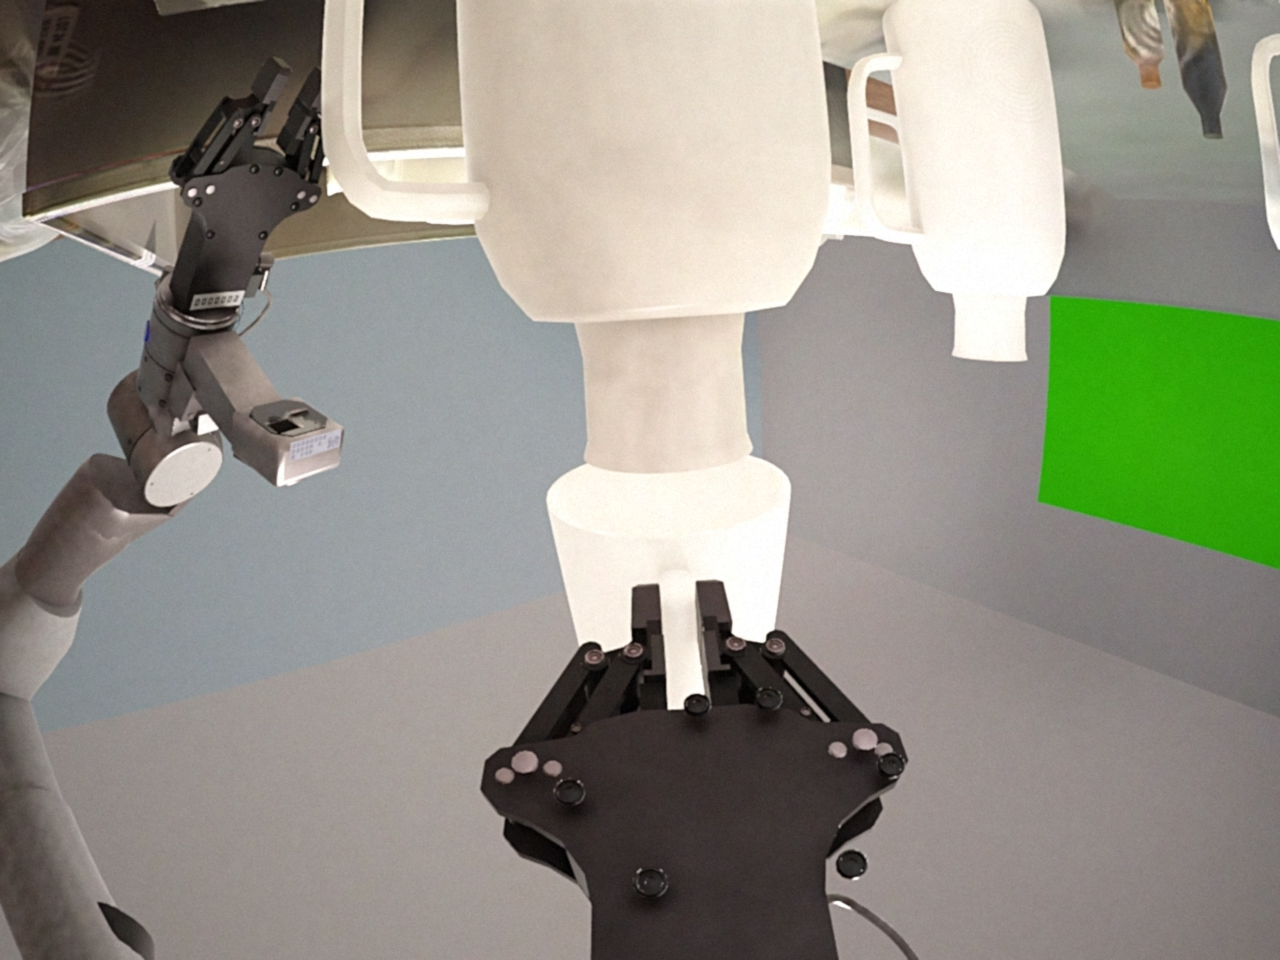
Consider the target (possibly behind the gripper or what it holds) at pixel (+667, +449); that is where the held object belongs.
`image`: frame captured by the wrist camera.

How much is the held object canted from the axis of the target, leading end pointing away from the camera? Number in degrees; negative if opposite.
-4

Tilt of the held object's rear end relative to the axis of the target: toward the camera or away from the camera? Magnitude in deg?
away, 4 degrees

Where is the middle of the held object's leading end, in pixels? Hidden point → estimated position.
(668, 485)

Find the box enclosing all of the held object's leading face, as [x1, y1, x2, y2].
[546, 448, 789, 538]

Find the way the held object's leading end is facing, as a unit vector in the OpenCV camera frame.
[-0.07, -0.93, -0.35]

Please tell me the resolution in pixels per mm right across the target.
2.7

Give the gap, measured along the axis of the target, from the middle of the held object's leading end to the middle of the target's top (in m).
0.0137 m

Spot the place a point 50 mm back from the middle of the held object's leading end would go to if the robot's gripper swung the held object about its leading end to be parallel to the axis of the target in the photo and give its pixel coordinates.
(674, 603)

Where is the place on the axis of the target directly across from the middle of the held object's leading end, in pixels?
(670, 485)

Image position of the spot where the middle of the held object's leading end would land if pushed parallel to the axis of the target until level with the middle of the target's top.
(665, 449)
